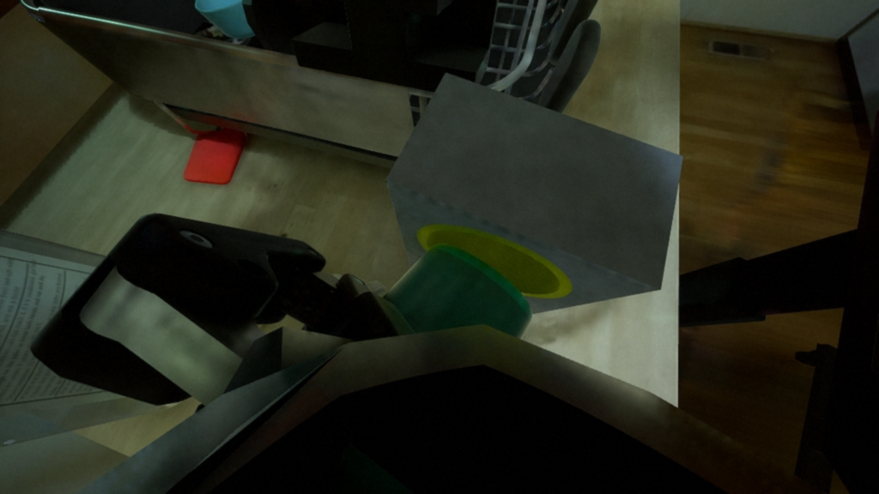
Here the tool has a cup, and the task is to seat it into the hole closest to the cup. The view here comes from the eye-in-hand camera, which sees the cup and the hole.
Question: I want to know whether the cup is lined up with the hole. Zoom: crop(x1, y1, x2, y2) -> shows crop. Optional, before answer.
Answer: crop(350, 160, 620, 430)
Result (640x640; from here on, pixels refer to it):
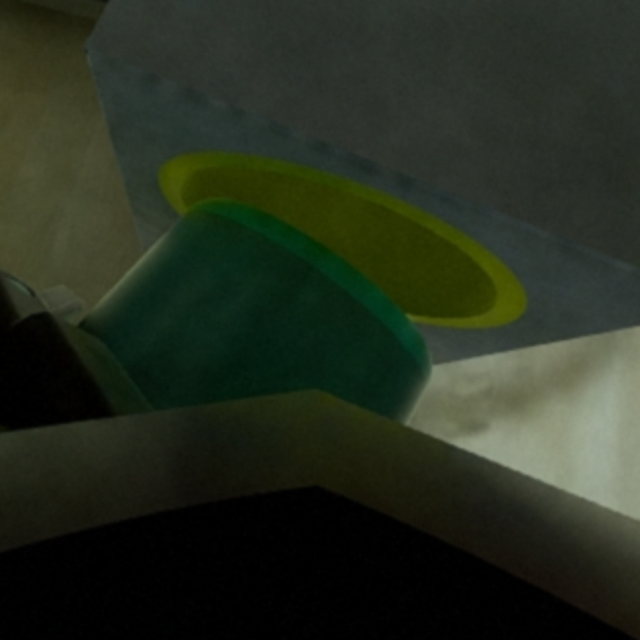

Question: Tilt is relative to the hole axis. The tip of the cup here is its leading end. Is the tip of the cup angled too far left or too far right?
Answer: Too far right

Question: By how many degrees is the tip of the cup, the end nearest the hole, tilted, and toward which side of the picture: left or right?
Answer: 14° to the right

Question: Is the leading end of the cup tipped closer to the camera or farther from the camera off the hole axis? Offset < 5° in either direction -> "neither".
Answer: neither

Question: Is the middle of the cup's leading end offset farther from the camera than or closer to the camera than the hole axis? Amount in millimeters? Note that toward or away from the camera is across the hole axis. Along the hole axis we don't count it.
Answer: Farther, 7.0 mm

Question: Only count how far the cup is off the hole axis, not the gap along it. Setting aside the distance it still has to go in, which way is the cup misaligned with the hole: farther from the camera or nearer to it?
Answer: Farther

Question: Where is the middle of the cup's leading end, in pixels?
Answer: [307, 287]

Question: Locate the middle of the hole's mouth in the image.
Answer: [326, 250]

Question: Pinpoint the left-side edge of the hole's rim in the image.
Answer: [180, 194]

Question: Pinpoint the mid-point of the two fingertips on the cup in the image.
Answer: [190, 423]

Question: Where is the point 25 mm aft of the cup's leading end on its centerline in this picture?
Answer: [242, 377]

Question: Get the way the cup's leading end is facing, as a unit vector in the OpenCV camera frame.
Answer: [0.60, -0.75, 0.27]

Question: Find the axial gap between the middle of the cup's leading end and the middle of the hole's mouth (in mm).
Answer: 7.6 mm

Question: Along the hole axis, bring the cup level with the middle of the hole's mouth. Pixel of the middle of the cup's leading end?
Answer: [319, 257]
